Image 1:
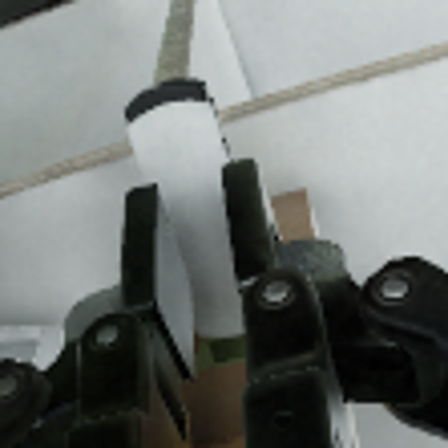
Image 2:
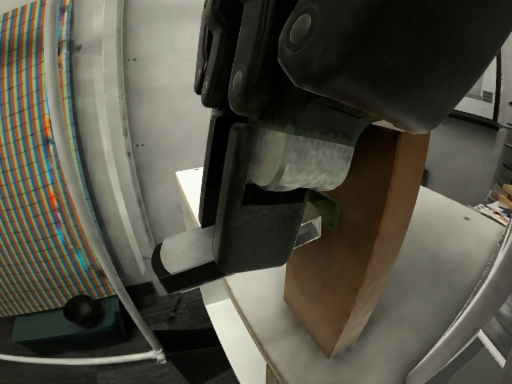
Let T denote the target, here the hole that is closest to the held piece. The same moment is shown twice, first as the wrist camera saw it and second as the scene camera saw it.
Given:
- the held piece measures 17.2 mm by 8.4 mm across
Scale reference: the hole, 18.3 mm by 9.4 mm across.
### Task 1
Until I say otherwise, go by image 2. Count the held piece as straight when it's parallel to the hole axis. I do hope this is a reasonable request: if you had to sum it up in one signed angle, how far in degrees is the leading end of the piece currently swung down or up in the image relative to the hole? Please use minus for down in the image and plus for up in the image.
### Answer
+6°

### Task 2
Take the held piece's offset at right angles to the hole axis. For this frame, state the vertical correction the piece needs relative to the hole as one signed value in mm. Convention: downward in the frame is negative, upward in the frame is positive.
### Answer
+1.8 mm

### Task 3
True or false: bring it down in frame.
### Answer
False

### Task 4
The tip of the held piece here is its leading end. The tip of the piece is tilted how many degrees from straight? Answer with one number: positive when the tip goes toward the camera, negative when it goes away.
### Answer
+4°

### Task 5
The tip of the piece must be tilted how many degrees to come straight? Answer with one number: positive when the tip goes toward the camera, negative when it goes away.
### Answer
-4°

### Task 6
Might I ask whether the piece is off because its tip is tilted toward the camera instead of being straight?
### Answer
Yes
